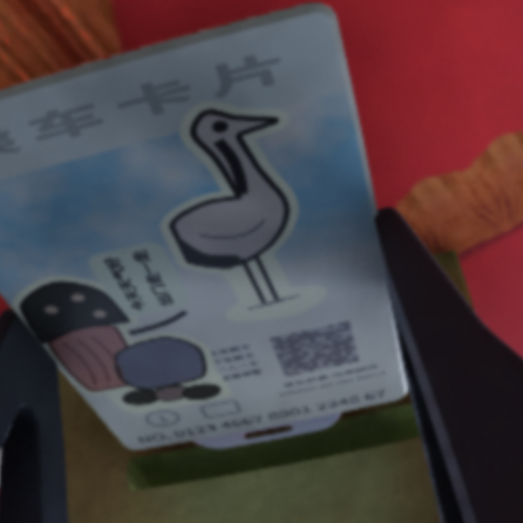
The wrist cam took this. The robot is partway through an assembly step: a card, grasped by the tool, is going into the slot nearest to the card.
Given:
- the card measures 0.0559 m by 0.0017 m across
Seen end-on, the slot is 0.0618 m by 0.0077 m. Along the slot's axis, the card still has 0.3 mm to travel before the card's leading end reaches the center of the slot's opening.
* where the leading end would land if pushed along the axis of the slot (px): (272, 439)
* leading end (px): (271, 438)
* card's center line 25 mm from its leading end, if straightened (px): (242, 374)
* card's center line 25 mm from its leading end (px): (242, 378)
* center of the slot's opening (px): (275, 449)
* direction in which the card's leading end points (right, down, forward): [0.30, 0.63, 0.71]
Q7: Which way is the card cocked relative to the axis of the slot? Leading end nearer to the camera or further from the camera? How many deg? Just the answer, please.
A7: further, 2 degrees
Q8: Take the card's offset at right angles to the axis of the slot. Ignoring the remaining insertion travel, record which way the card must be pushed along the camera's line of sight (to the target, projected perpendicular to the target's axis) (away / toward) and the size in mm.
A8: Toward, 2.4 mm
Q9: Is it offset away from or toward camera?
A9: Away
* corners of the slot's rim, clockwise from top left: (126, 458), (425, 400), (433, 433), (126, 491)
